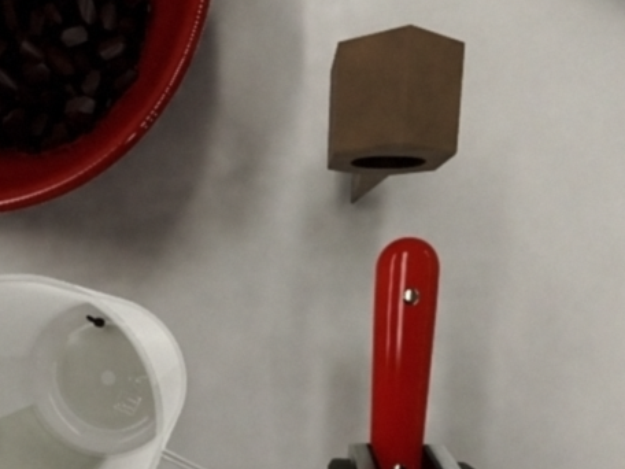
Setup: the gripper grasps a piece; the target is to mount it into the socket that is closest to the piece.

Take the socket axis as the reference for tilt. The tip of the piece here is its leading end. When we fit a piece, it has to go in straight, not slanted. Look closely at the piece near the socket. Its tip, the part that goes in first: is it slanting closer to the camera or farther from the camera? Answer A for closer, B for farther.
B
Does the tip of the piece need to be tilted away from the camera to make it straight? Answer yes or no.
no
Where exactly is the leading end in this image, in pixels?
(409, 237)
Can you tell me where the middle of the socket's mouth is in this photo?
(388, 162)
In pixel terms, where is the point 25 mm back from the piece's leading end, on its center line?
(403, 327)
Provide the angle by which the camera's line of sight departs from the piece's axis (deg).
81
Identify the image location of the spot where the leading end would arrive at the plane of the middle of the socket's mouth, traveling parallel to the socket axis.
(414, 156)
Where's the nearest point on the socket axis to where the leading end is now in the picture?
(383, 239)
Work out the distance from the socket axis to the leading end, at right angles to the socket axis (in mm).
8.7
